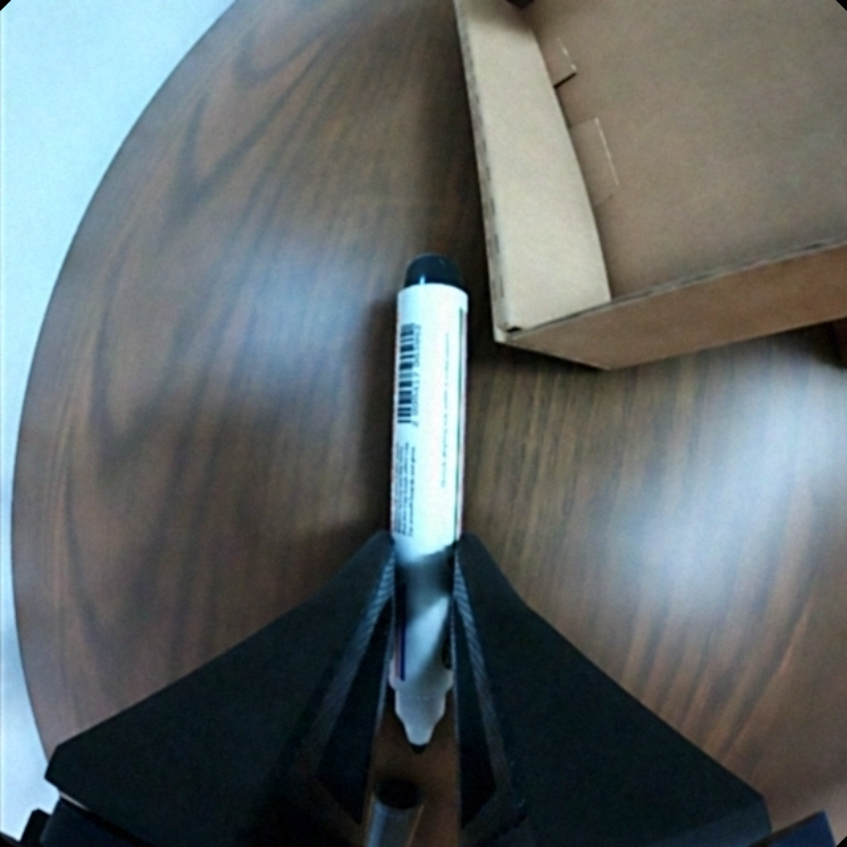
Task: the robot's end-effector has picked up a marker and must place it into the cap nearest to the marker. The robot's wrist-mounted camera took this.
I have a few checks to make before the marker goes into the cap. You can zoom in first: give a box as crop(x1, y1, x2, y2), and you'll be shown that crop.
crop(310, 680, 470, 840)
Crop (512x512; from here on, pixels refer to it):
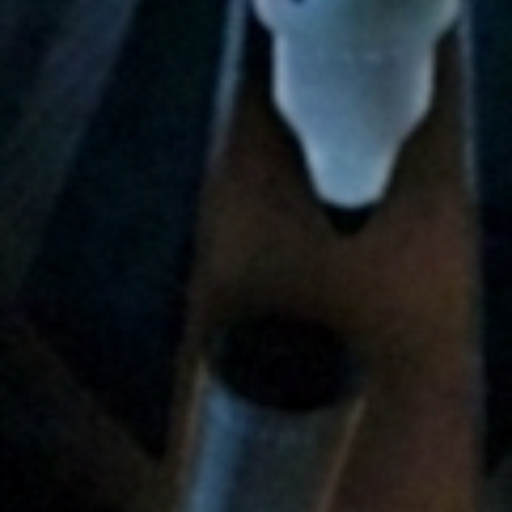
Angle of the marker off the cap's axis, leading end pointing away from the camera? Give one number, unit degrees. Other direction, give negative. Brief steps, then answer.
If it were straight, the marker would be seen about 51° from end-on
It's seen about 45° from end-on
Its back end leans 51 - 45 = 6° nearer to the camera, so its leading end points further from the camera
Answer: 6
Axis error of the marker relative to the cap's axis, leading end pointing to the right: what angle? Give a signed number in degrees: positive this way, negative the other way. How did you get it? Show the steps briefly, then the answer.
Leading end at (347, 233)
20 mm back along its center line: (353, 72)
If it were straight, that would be at (389, 63)
The difference has a component of 32.9 px to the left
At about 12.16 px/mm, that's 32.9 / 12.16 = 2.7 mm
Its back end leans asin(2.7 / 20) = 8° that way, so its leading end points to the right
Answer: 8
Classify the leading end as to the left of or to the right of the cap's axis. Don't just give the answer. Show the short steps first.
Leading end at (347, 233), cap at (287, 361)
Gap along the axis ≈ 15.6 mm
Pushed straight in, it lands at (318, 345)
Its miss has a component of 26.2 px to the right
Scale that way ≈ 10.89 px/mm
Offset = 26.2 / 10.89 = 2.4 mm
Answer: Right
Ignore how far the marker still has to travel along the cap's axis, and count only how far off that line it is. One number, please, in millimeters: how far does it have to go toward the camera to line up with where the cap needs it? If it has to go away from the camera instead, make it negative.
+3.3 mm
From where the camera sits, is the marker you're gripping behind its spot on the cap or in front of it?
Behind
